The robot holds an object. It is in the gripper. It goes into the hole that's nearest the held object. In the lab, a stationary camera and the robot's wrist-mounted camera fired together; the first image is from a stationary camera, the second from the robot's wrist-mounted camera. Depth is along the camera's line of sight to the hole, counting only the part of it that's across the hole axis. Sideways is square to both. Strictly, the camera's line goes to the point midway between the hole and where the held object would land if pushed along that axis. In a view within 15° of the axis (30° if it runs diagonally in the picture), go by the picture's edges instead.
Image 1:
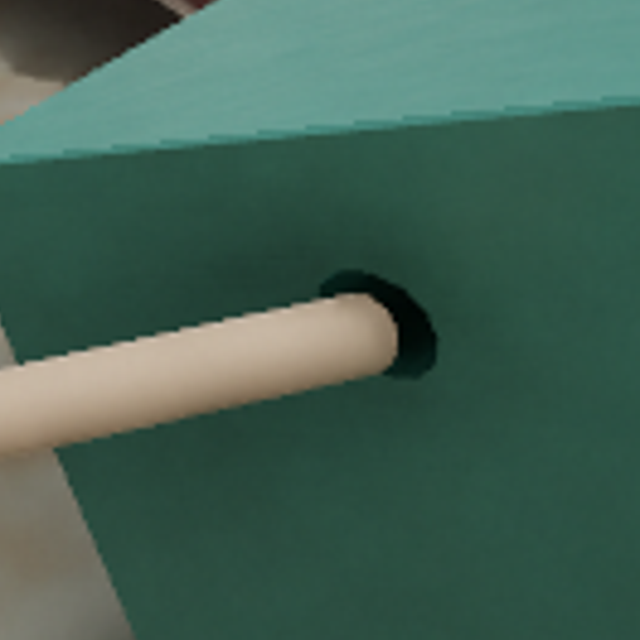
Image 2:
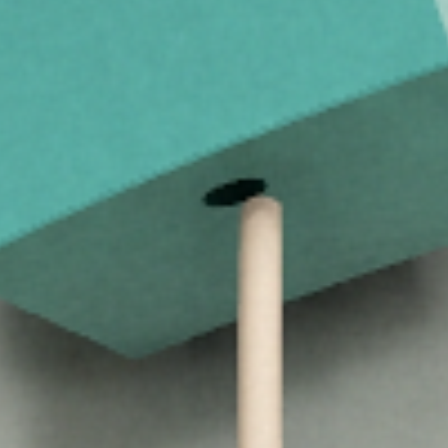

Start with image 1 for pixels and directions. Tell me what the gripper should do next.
Swing the object's tail end 17 degrees toward the bottom of the picture, pivoting on its leading end. Shift the object 3 mm further from the camera. Then guide it straight in.
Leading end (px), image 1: (373, 331)
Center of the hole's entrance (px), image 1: (376, 324)
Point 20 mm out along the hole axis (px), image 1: (120, 503)
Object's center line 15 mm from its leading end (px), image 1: (126, 389)
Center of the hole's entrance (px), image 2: (235, 192)
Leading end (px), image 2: (260, 204)
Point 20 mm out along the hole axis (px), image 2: (282, 357)
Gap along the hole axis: 3 mm
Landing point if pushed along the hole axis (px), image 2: (253, 181)
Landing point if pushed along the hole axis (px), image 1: (409, 305)
